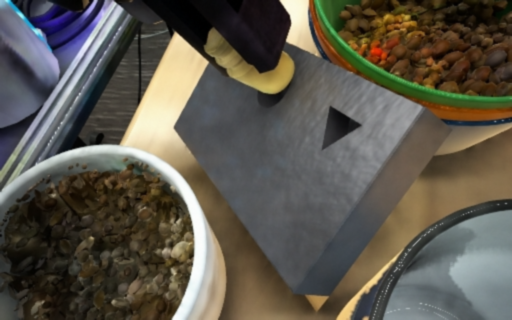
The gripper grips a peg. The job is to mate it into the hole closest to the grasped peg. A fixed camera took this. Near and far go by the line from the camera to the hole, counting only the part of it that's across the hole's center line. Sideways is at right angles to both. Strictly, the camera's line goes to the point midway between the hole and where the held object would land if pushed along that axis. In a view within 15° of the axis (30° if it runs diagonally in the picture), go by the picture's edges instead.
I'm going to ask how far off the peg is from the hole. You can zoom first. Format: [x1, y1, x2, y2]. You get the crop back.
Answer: [150, 0, 310, 160]
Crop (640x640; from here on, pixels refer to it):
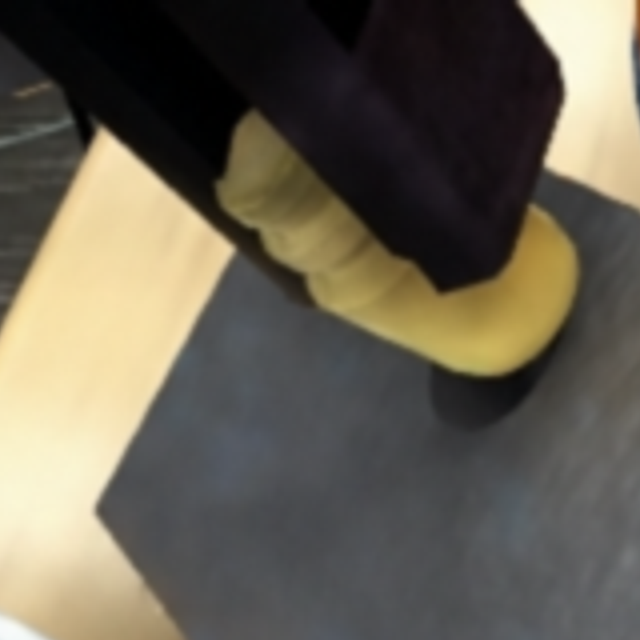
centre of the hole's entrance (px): (496, 340)
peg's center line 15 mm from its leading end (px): (392, 231)
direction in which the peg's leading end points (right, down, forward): [0.72, 0.23, 0.65]
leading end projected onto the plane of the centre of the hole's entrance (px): (543, 317)
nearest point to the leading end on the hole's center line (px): (476, 329)
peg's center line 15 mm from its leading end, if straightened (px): (393, 223)
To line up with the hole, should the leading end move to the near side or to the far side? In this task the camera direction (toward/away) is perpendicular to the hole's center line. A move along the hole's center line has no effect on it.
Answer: far side
